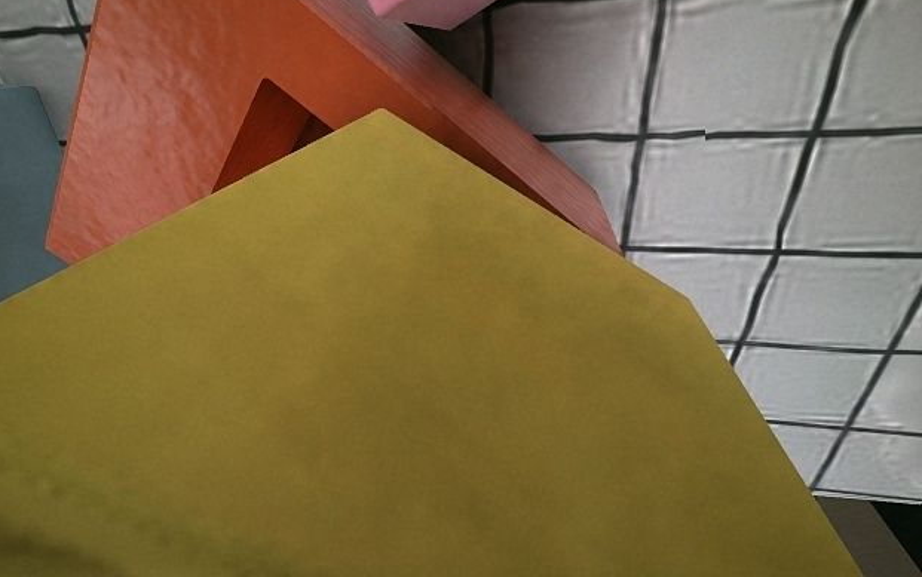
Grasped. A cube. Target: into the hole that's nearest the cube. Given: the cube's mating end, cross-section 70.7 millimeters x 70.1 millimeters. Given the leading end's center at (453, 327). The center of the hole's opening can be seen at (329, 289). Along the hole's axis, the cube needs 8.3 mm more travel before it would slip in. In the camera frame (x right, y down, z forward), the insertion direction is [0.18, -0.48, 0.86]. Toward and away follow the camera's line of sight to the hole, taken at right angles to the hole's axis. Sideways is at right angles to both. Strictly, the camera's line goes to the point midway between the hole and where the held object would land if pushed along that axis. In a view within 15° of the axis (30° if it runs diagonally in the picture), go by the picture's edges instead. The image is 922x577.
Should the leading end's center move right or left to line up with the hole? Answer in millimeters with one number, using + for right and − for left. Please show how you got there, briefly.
Leading end at (453, 327), hole at (329, 289)
Gap along the axis ≈ 8.3 mm
Pushed straight in, it lands at (458, 308)
Its miss has a component of 122.4 px right
Scale that way ≈ 3.98 px/mm
Offset = 122.4 / 3.98 = 30.8 mm
Answer: -30.8
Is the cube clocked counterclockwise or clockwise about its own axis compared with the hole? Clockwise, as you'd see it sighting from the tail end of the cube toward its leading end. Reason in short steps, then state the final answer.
Across its leading end, its midline runs from (315, 250) to (578, 397)
Matched to the hole, that would run from (324, 235) to (565, 408)
So it's rolled about 7° counterclockwise
Answer: counterclockwise
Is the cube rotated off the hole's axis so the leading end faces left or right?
left
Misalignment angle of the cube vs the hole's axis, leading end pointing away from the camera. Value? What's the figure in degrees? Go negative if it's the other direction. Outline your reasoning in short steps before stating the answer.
If it were straight, the cube would be seen about 36° from end-on
It's seen about 37° from end-on
Its tail end leans 37 - 36 = 1° away from the camera, so its leading end points towards the camera
Answer: -1
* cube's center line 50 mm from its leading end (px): (397, 552)
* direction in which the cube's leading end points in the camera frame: [0.16, -0.49, 0.85]
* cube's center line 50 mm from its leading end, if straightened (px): (390, 546)
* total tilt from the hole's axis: 2°
